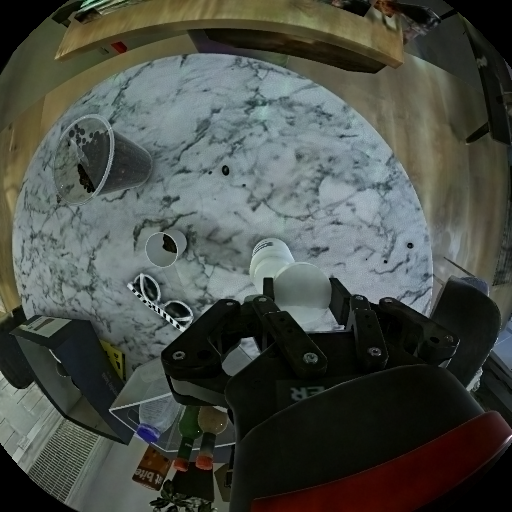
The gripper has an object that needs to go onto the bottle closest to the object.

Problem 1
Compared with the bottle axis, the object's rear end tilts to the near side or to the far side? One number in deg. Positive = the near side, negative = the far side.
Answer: 10

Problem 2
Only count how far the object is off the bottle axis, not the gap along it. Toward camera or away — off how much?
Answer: 4.0 mm toward the camera.

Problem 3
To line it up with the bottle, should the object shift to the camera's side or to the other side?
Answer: the other side

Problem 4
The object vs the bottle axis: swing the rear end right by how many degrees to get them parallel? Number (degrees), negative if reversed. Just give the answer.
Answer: -3

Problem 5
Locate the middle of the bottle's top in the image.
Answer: (274, 280)

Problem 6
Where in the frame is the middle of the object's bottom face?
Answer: (299, 290)

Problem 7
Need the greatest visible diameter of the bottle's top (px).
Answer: 41 px

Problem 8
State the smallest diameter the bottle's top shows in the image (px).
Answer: 38 px

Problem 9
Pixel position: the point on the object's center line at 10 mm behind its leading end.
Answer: (301, 294)

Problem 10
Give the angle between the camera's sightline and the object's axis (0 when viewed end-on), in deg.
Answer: 17°

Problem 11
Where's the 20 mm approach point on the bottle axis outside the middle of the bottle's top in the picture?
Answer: (275, 289)

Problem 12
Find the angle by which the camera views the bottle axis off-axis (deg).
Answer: 22°

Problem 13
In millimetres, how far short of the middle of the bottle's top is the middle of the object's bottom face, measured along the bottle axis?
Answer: Hard to tell from this far: probably 28 to 50 mm. A closer look would settle it.

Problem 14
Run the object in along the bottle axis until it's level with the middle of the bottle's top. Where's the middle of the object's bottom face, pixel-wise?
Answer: (292, 272)
